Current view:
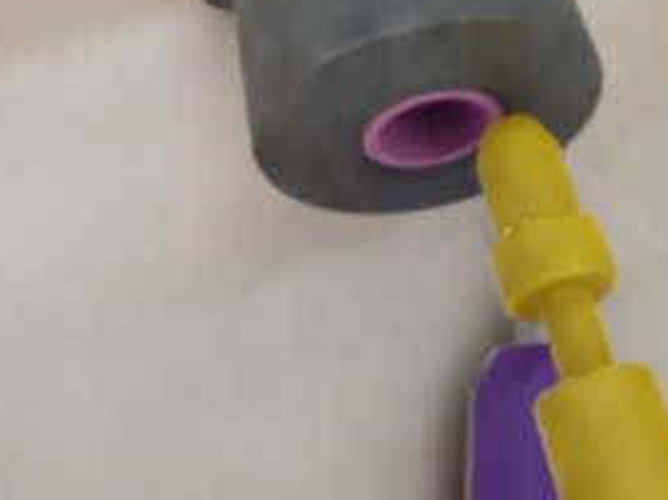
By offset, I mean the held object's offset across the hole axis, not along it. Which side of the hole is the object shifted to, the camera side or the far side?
The camera side, 0.9 mm.
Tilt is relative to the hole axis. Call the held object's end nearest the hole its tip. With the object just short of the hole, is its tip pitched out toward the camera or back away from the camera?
Back away from the camera
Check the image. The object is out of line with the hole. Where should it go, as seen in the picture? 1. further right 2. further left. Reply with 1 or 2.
2
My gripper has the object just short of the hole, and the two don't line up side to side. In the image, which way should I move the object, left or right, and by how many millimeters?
Left, 6.7 mm
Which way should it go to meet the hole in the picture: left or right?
Left
